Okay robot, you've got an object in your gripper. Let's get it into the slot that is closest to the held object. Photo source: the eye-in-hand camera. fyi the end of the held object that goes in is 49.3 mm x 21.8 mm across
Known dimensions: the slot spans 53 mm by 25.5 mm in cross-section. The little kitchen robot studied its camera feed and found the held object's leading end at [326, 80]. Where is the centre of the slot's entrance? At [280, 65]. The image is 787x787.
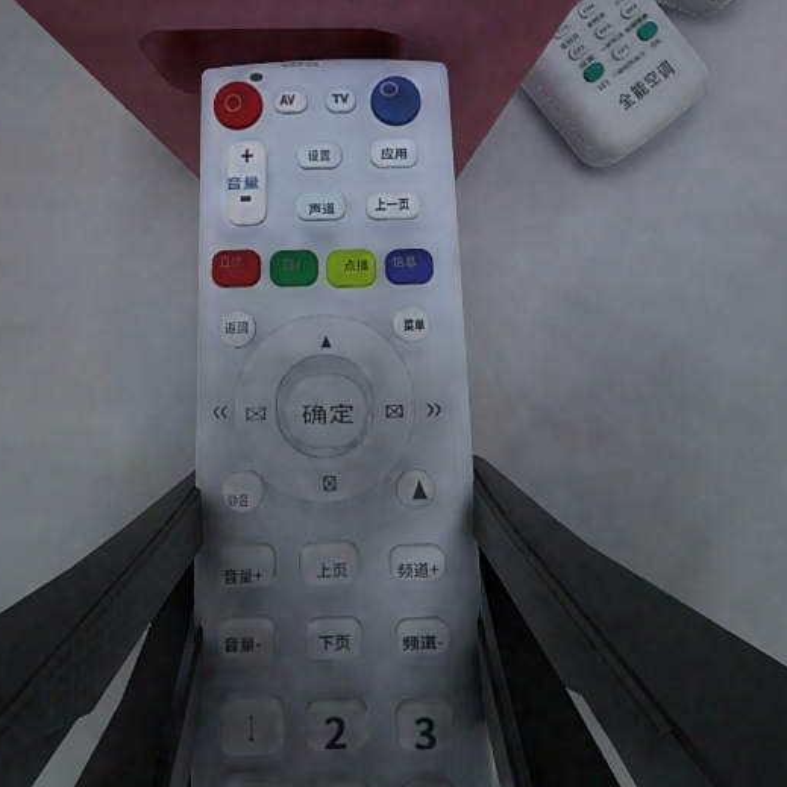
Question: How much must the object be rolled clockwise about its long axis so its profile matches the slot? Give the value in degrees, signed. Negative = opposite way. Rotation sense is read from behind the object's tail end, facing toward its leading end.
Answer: 1
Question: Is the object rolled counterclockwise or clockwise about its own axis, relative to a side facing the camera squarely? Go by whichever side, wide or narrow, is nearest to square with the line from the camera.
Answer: Counterclockwise
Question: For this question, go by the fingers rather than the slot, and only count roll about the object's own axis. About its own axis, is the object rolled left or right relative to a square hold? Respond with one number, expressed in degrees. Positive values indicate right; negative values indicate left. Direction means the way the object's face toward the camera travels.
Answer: -2
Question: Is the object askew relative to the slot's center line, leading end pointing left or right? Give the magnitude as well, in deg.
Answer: 0°
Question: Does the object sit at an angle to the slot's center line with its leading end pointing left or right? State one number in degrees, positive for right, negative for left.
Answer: 0
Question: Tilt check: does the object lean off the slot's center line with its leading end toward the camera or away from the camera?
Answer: Away
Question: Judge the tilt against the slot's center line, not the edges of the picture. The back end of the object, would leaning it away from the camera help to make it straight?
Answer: Yes
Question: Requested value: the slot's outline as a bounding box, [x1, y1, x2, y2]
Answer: [140, 28, 408, 95]
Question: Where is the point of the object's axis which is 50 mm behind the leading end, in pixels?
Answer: [332, 312]
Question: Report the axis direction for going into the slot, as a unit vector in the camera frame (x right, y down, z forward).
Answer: [-0.02, -1.00, 0.03]
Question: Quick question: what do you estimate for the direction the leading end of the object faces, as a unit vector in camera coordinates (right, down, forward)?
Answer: [-0.03, -0.99, 0.14]
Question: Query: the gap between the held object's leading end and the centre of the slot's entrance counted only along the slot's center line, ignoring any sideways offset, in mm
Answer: 3.1 mm
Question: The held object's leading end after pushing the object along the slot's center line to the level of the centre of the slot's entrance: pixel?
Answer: [325, 66]
